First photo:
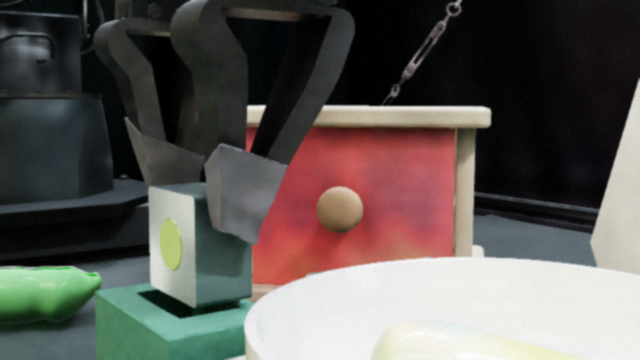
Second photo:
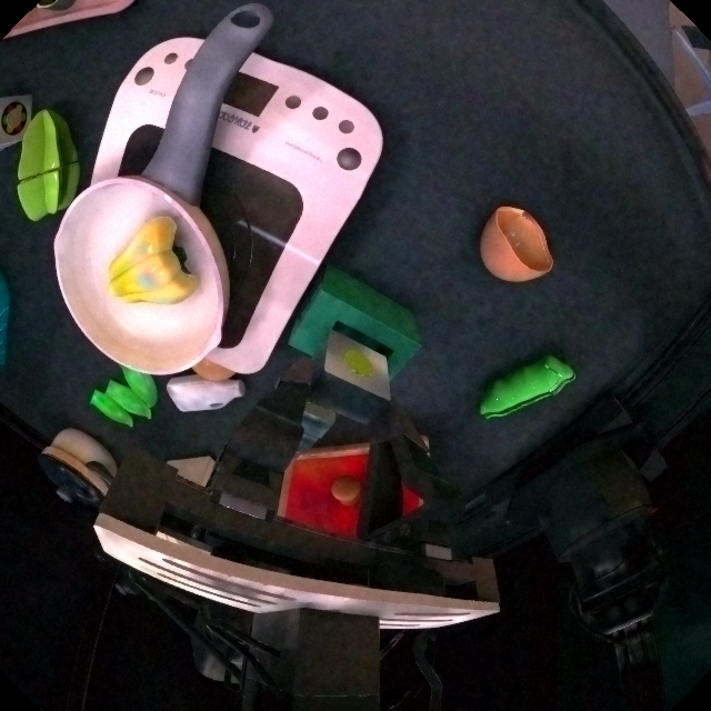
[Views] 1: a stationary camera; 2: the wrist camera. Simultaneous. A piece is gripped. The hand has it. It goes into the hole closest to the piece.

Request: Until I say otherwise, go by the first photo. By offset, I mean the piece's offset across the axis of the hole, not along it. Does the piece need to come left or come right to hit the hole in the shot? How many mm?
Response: Left, 5 mm
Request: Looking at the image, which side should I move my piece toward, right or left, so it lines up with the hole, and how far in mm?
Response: Left, 5 mm
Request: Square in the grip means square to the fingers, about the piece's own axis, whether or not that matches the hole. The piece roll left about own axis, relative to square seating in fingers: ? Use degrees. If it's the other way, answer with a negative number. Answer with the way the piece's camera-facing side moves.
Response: -2
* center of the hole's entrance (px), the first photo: x=186, y=299
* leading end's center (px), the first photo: x=199, y=292
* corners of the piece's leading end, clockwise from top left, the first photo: x=150, y=285, x=202, y=277, x=252, y=298, x=196, y=309
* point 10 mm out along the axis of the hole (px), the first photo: x=186, y=272
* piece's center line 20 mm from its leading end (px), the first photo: x=198, y=236
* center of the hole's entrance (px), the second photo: x=356, y=349
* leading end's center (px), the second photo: x=349, y=355
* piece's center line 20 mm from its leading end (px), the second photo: x=348, y=378
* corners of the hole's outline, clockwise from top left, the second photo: x=337, y=319, x=395, y=350, x=373, y=376, x=317, y=349
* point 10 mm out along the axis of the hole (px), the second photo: x=356, y=360
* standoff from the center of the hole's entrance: 3 mm
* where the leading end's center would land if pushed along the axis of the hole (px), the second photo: x=349, y=353
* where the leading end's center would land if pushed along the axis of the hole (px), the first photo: x=199, y=299
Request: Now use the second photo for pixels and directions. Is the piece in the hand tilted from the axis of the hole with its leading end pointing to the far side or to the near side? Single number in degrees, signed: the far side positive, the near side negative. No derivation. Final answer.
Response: 0
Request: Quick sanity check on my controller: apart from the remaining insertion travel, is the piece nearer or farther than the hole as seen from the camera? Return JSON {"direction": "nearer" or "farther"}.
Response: {"direction": "farther"}
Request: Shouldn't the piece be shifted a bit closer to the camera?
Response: Yes
